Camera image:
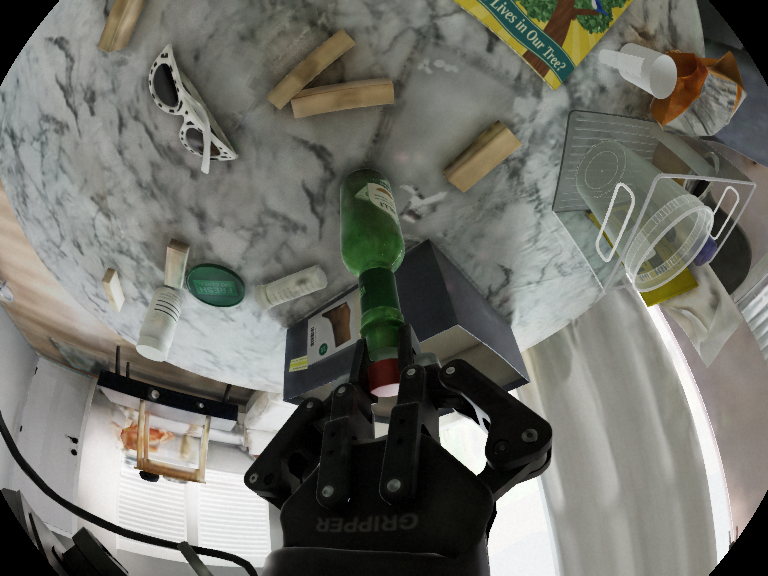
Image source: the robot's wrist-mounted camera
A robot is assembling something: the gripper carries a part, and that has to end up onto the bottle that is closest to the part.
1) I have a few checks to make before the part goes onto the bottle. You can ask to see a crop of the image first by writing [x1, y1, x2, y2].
[330, 310, 430, 410]
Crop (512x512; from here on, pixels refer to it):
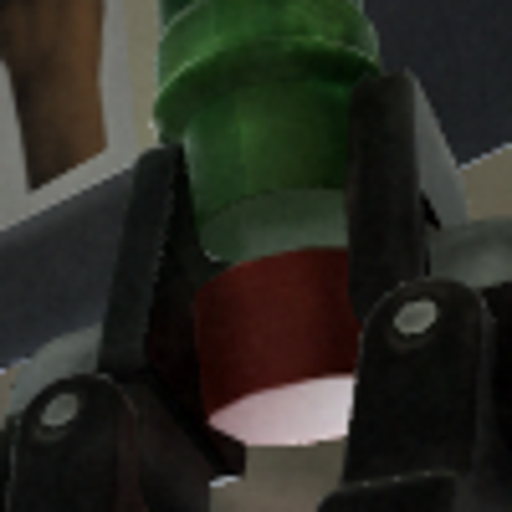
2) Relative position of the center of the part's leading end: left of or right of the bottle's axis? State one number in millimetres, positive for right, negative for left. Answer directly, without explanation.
0.3
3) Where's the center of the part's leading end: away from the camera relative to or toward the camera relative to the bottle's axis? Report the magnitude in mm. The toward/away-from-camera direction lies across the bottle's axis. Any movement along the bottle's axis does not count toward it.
away, 0.7 mm
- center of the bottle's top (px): (288, 230)
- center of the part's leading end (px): (298, 289)
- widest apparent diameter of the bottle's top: 184 px
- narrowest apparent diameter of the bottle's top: 79 px
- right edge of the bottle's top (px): (379, 218)
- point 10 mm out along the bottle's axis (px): (298, 312)
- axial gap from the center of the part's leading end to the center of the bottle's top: 7.0 mm
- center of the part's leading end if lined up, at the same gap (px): (295, 287)
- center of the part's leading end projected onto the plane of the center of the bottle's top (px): (291, 233)
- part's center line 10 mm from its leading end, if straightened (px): (309, 373)
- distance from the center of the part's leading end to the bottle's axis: 0.8 mm
